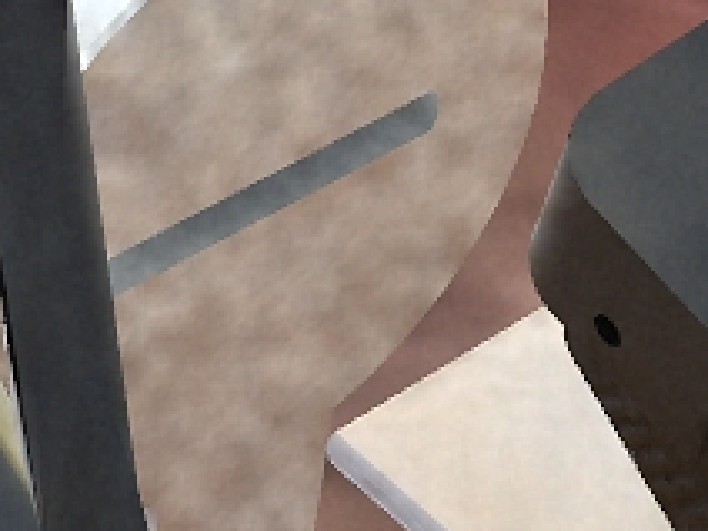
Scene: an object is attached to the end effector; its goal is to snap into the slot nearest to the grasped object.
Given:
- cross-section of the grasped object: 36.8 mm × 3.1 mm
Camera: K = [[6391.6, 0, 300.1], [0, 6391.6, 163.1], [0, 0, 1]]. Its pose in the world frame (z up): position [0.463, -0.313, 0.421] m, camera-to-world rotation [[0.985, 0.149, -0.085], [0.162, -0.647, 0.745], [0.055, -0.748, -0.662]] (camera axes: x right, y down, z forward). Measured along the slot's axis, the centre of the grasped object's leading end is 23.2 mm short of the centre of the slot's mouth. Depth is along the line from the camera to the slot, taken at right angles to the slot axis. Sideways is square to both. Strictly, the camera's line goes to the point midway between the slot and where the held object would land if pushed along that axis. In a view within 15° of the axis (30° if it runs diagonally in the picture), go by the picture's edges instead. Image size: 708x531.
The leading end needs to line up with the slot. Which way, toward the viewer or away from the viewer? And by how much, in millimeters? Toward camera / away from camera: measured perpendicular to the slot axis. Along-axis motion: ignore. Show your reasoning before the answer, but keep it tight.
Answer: Leading end at [498, 343], slot at [262, 199]
Gap along the axis ≈ 23.2 mm
Pushed straight in, it lands at [314, 188]
Its miss has a component of 33.2 px away from the viewer
Scale that way ≈ 6.67 px/mm
Offset = 33.2 / 6.67 = 5.0 mm
=> toward, 5.0 mm
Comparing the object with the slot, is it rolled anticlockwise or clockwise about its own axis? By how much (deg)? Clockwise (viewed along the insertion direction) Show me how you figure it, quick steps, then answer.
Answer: Across its leading end, its midline runs from [325, 448] to [666, 241]
Matched to the slot, that would run from [325, 437] to [665, 252]
So it's rolled about 4° anticlockwise
=> anticlockwise, 4°
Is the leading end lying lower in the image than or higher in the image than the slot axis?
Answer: higher
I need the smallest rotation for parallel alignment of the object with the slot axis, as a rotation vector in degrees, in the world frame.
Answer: [0, 0, 0]
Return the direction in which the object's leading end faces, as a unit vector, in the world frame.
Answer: [-0.75, 0.66, -0.01]
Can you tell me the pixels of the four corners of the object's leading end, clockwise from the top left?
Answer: [324, 435], [667, 228], [666, 254], [325, 461]
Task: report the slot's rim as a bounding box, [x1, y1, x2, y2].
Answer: [78, 86, 440, 315]
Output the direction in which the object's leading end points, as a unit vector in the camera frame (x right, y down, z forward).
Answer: [-0.63, -0.53, 0.56]
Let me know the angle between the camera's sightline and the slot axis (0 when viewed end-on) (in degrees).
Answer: 56°
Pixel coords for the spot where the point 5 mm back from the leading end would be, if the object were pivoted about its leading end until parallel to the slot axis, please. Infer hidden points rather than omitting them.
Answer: [539, 377]
